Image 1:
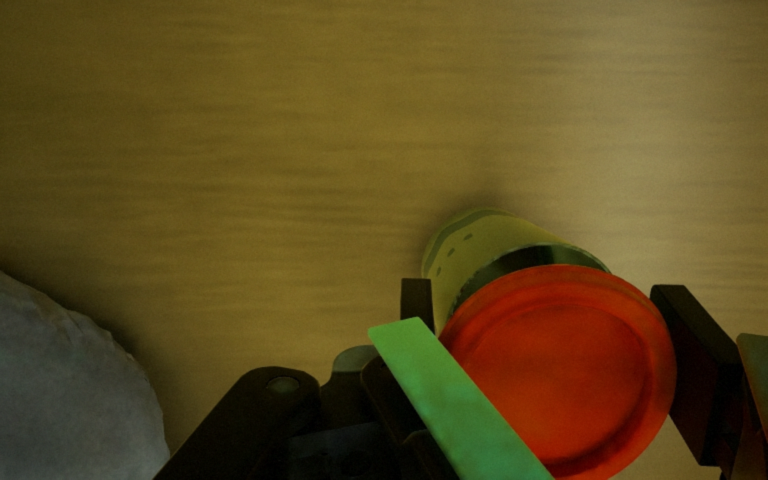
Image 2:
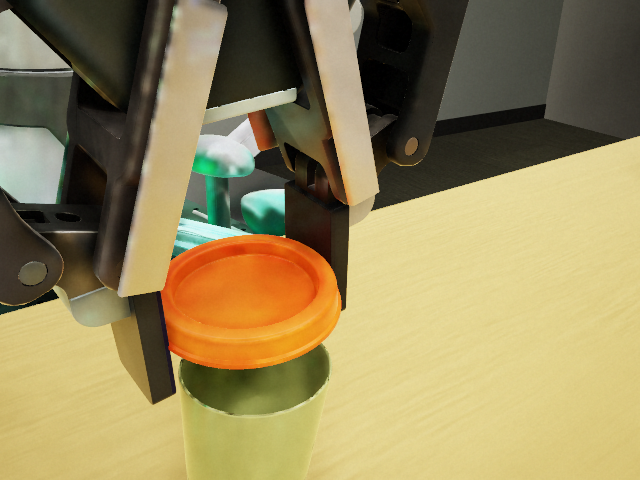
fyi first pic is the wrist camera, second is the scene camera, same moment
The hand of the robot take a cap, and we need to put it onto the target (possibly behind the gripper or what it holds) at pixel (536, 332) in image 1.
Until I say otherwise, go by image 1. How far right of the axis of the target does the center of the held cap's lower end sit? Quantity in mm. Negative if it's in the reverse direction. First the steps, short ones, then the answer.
Leading end at [549, 377], target at [536, 332]
Gap along the axis ≈ 21.5 mm
Pushed straight on, it lands at [523, 337]
Its miss has a component of 12.5 px left
Scale that way ≈ 4.06 px/mm
Offset = 12.5 / 4.06 = 3.1 mm
Answer: -3.1

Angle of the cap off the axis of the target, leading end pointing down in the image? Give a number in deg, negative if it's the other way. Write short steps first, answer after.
Leading end at [549, 377]
10 mm back along its center line: [559, 402]
If it were straight, that would be at [563, 399]
The difference has a component of 2.9 px down in the image
At about 4.53 px/mm, that's 2.9 / 4.53 = 0.6 mm
Its back end leans asin(0.6 / 10) = 3° that way, so its leading end points up in the image
Answer: -3

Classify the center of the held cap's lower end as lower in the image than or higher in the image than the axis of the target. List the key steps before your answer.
Leading end at [549, 377], target at [536, 332]
Gap along the axis ≈ 21.5 mm
Pushed straight on, it lands at [523, 337]
Its miss has a component of 5.0 px down in the image
Scale that way ≈ 3.84 px/mm
Offset = 5.0 / 3.84 = 1.3 mm
Answer: Lower

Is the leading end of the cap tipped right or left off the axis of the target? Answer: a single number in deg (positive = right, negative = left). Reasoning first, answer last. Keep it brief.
Leading end at [549, 377]
10 mm back along its center line: [559, 402]
If it were straight, that would be at [563, 399]
The difference has a component of 3.7 px left
At about 4.89 px/mm, that's 3.7 / 4.89 = 0.8 mm
Its back end leans asin(0.8 / 10) = 5° that way, so its leading end points right
Answer: 5

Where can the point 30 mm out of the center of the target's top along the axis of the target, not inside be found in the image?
[576, 389]

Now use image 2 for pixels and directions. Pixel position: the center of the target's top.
[256, 363]

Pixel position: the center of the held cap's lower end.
[247, 303]

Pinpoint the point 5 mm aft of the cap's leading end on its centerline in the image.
[246, 288]

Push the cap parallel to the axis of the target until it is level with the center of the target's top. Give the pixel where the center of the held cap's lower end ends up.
[249, 369]

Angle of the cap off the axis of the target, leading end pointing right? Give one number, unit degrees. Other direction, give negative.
2

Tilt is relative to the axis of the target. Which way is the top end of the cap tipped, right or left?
It's tipped left.

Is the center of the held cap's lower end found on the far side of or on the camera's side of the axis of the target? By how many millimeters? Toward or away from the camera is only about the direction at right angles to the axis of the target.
2.7 mm to the camera's side

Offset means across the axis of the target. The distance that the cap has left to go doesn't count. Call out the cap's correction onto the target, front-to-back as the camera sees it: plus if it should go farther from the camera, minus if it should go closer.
+2.7 mm

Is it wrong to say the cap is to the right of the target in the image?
Yes
